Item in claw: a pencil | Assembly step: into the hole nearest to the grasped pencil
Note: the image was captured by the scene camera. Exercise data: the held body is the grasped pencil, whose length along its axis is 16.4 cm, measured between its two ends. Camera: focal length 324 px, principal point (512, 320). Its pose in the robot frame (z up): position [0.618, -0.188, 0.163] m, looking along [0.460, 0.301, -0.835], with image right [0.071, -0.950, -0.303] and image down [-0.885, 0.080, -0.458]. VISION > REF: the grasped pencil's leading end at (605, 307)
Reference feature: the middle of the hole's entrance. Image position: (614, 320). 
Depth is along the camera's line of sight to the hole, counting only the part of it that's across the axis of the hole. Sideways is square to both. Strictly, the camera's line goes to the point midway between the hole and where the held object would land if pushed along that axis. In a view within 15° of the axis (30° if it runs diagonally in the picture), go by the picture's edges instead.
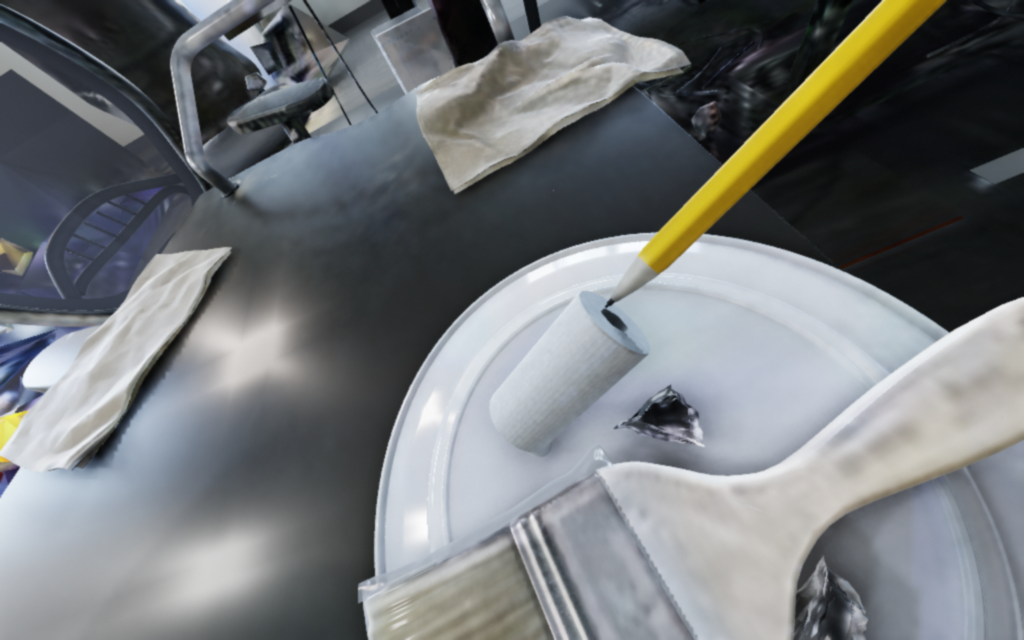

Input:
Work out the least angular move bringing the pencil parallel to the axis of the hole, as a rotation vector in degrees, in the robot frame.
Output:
[-5, -3, 0]
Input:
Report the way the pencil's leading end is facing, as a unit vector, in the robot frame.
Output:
[-0.47, 0.74, -0.48]
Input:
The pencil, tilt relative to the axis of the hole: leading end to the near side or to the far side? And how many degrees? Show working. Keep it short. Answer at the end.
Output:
If it were straight, the pencil would be seen about 73° from end-on
It's seen about 78° from end-on
Its tail end leans 78 - 73 = 5° to the far side, so its leading end points to the near side
So: Near side, 5°
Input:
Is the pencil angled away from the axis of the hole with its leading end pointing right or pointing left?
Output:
Left
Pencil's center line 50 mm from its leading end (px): (806, 108)
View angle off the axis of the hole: 73°
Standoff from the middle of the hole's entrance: 0.9 mm
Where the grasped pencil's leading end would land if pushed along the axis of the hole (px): (603, 309)
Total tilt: 6°
